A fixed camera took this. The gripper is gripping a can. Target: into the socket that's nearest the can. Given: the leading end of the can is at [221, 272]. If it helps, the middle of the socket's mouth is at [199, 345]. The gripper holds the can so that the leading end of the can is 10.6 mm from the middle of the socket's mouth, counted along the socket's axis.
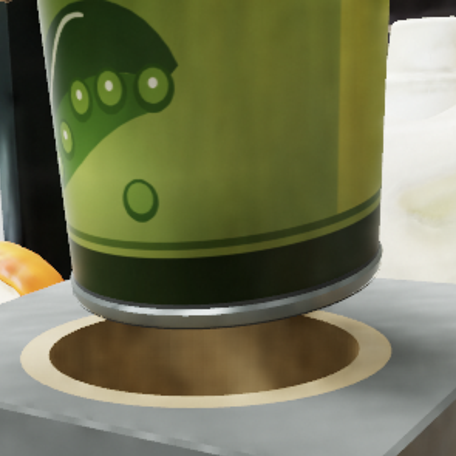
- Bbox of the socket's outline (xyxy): [49, 307, 359, 396]
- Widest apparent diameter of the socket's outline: 310 px
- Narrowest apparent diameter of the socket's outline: 88 px
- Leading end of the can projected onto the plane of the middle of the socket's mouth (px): [220, 343]

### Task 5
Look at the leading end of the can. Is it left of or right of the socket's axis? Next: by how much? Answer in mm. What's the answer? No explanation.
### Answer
3.1 mm right

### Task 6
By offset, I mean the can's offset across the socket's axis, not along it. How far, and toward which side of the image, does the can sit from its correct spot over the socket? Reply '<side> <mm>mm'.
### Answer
right 3.1mm

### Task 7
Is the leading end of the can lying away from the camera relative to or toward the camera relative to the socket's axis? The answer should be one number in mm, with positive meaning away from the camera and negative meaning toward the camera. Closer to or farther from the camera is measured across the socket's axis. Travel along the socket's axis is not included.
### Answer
1.1

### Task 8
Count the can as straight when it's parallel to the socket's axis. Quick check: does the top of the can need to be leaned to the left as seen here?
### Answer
No.

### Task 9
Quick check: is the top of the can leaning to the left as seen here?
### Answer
Yes.

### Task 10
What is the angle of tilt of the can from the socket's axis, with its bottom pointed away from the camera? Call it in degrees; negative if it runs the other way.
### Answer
6.5
